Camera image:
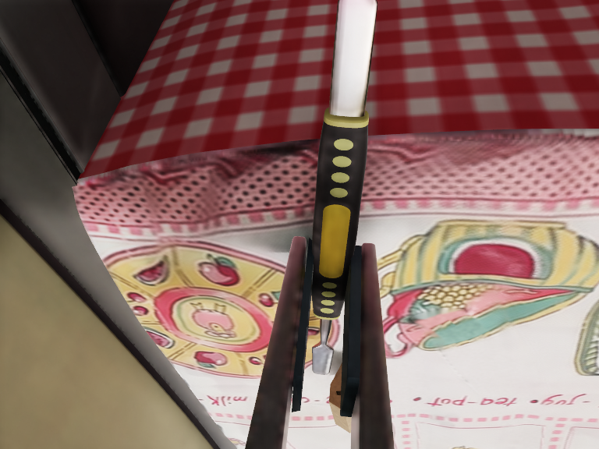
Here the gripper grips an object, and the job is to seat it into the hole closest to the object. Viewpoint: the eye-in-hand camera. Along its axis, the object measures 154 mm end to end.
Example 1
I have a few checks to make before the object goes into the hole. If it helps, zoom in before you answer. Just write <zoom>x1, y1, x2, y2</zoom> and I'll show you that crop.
<zoom>270, 310, 380, 420</zoom>
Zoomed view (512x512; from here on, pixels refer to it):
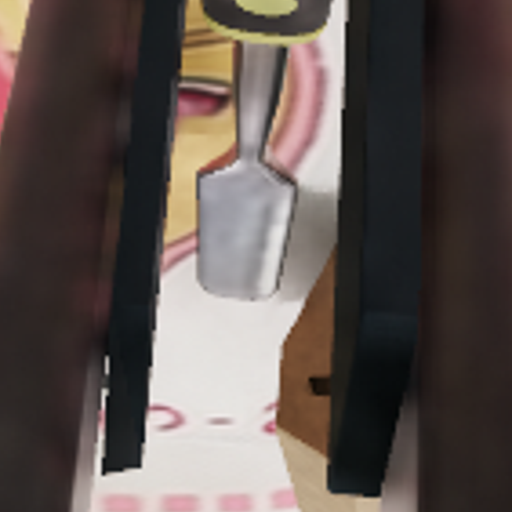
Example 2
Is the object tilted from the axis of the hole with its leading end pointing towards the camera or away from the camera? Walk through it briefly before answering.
Leading end at (236, 298)
30 mm back along its center line: (254, 121)
If it were straight, that would be at (182, 118)
The difference has a component of 18.7 px towards the camera
At about 11.0 px/mm, that's 18.7 / 11.0 = 1.7 mm
Its rear end leans asin(1.7 / 30) = 3° that way, so its leading end points away from the camera
=> Away
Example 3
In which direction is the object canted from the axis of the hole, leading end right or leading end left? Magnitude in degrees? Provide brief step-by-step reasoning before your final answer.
Leading end at (236, 298)
30 mm back along its center line: (254, 121)
If it were straight, that would be at (182, 118)
The difference has a component of 68.6 px right
At about 12.71 px/mm, that's 68.6 / 12.71 = 5.4 mm
Its rear end leans asin(5.4 / 30) = 10° that way, so its leading end points left
=> 10 degrees left
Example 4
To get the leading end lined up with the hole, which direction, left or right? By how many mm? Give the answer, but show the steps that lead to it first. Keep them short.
Leading end at (236, 298), hole at (351, 387)
Gap along the axis ≈ 11.6 mm
Pushed straight in, it lands at (254, 358)
Its miss has a component of 86.1 px left
Scale that way ≈ 11.01 px/mm
Offset = 86.1 / 11.01 = 7.8 mm
=> 7.8 mm right
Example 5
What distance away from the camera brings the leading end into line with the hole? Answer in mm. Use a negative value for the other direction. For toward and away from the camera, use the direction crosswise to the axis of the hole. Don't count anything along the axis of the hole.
-5.1
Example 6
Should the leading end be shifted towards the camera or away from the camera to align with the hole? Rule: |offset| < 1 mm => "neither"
Towards
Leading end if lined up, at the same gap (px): (336, 327)
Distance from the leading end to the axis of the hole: 9.3 mm
